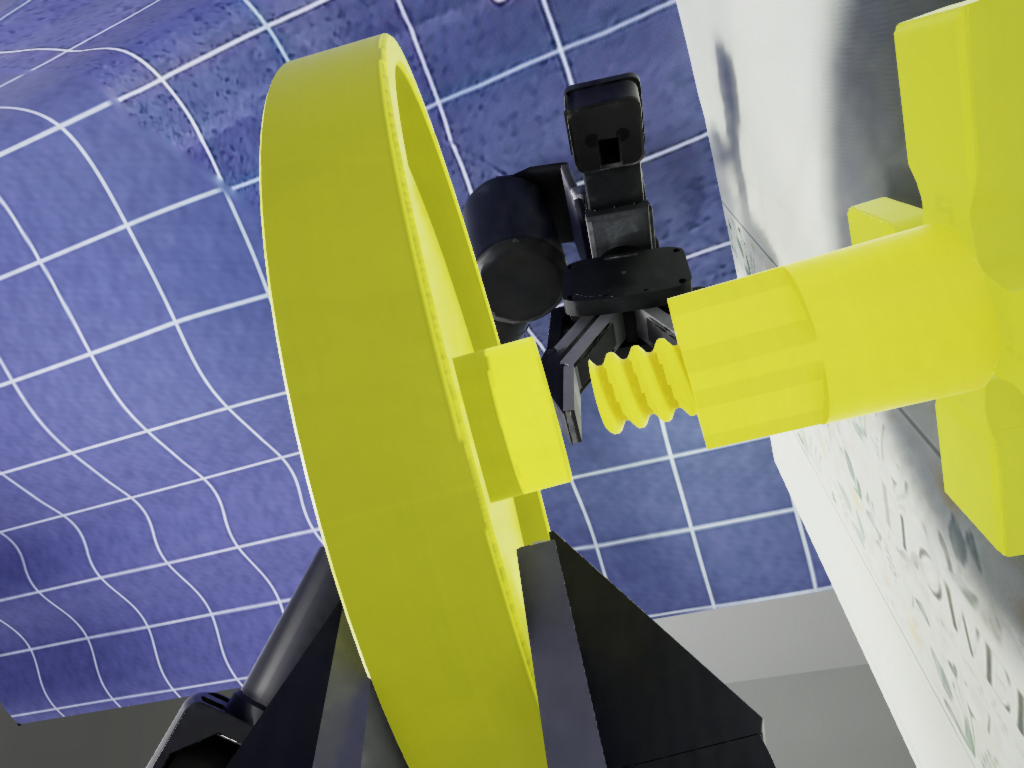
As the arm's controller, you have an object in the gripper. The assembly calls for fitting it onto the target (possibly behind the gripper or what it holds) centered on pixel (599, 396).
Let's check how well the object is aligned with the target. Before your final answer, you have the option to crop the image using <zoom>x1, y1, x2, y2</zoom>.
<zoom>380, 290, 650, 560</zoom>
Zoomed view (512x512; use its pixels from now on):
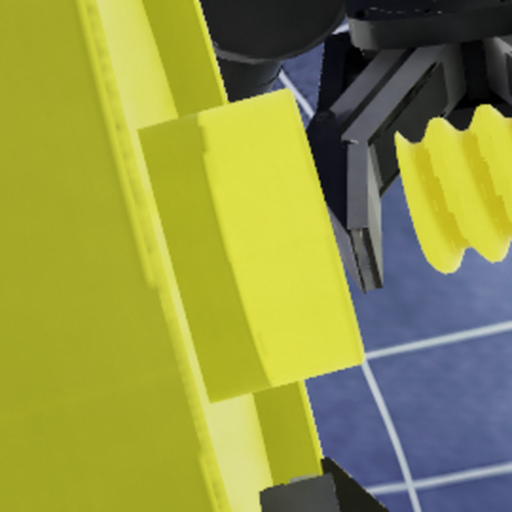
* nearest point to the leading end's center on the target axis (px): (328, 224)
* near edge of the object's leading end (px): (330, 222)
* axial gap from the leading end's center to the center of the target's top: 13.1 mm

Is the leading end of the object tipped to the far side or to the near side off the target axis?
far side

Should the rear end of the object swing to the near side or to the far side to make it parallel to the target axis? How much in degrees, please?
far side, 11.9 degrees

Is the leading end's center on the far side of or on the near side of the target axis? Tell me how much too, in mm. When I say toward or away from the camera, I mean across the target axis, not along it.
Unclear from this view: somewhere between 2.0 mm to the near side and 9.0 mm to the far side. I'd look again from closer, or from another side.
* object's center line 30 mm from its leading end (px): (130, 277)

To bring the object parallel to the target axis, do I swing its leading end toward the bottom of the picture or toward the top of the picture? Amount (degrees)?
down, 0.7 degrees
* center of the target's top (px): (415, 202)
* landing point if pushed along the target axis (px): (415, 201)
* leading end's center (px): (328, 223)
